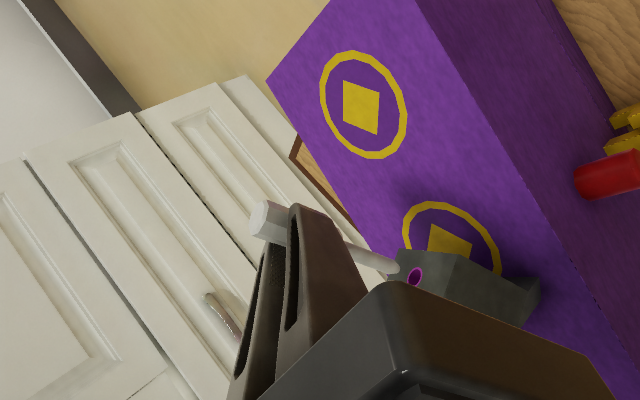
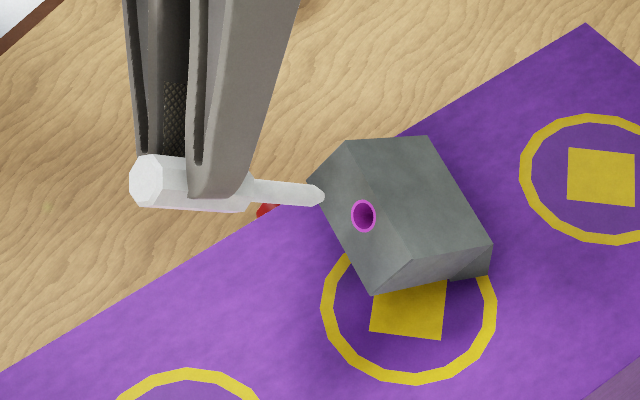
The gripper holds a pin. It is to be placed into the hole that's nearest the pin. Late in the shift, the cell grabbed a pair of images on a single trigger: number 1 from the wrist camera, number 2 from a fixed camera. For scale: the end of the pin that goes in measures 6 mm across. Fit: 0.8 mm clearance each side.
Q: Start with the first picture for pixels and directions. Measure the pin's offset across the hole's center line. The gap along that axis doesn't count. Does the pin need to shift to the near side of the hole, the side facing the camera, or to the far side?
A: far
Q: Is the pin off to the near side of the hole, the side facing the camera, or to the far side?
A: near
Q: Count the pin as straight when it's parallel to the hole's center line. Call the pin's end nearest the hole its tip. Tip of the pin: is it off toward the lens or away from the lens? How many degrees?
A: Away from the lens, 7°
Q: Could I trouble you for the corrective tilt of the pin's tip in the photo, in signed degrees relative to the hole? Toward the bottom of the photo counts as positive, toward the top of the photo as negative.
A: +5°
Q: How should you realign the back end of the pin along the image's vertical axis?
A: Tilt it up
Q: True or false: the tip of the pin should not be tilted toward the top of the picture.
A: True
